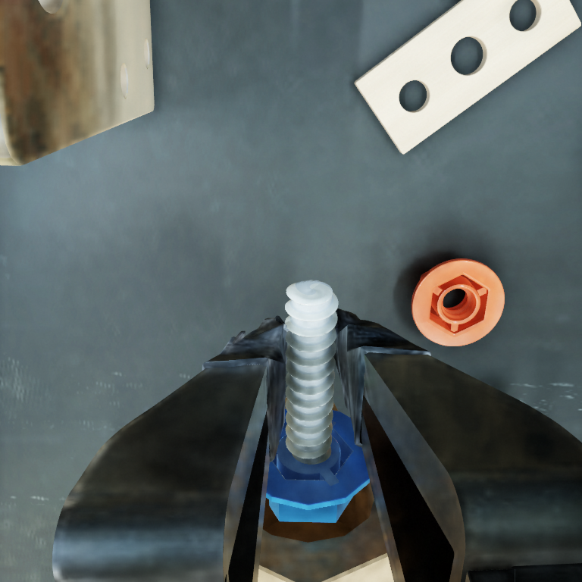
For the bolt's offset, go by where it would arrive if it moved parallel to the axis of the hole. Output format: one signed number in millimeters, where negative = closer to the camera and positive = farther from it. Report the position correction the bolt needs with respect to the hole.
1.6
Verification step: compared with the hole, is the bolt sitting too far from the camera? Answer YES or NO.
NO
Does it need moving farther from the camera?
Yes.
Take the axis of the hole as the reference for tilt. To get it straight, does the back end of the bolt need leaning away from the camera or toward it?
Away from the camera
